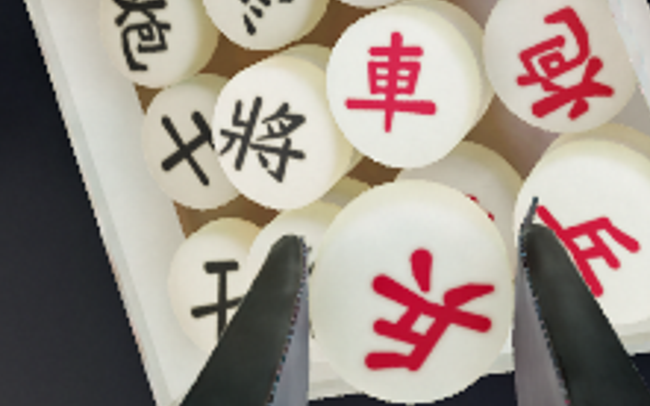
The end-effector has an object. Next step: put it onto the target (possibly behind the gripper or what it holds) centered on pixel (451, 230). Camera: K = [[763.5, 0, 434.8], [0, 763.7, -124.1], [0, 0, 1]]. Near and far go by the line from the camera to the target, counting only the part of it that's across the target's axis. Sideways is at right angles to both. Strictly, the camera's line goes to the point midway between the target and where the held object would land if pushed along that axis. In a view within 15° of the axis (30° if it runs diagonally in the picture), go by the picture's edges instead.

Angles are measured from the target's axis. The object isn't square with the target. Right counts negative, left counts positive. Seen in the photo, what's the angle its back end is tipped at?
-18°
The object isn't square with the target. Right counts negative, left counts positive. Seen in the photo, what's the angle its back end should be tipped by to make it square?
18°
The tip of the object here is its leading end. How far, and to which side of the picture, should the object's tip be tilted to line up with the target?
18° to the right
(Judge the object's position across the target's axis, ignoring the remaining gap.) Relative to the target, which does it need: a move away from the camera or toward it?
away
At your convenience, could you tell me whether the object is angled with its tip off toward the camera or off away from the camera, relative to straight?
Away
